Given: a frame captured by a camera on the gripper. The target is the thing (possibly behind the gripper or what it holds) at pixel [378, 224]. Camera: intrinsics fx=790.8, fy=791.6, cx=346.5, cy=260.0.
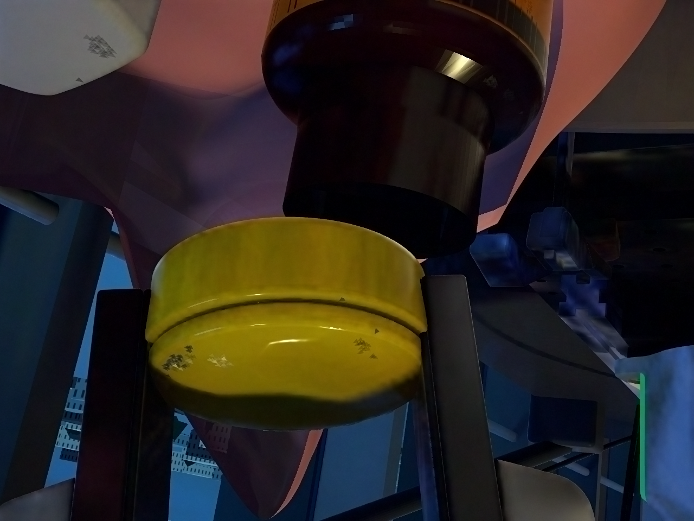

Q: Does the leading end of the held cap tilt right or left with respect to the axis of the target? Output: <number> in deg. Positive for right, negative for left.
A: -10
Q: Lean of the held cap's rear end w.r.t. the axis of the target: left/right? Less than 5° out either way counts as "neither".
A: Right
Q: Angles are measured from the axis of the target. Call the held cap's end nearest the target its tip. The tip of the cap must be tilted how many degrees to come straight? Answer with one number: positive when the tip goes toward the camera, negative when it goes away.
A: +13°
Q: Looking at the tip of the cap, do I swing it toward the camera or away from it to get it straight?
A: Toward
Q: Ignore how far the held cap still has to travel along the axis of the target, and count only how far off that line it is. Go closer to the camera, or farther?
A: Farther.
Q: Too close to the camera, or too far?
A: Too close.
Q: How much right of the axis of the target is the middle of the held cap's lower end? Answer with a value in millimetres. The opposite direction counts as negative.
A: -11.6
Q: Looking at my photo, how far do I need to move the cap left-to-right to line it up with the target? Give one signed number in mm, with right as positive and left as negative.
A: +11.6 mm
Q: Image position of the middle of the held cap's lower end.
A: (290, 292)
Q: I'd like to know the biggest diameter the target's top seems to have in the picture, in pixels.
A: 195 px
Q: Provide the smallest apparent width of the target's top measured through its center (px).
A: 72 px
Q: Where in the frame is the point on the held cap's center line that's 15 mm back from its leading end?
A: (290, 388)
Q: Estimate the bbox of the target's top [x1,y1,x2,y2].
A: [283, 181, 476, 259]
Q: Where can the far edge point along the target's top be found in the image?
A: (369, 255)
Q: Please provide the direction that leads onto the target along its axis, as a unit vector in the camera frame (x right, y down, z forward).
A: [0.16, -0.93, 0.32]
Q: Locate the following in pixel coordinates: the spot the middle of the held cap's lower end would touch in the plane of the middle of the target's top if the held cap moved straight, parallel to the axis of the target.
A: (308, 195)
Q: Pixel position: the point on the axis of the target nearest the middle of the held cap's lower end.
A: (363, 317)
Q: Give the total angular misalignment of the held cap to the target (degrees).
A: 16°
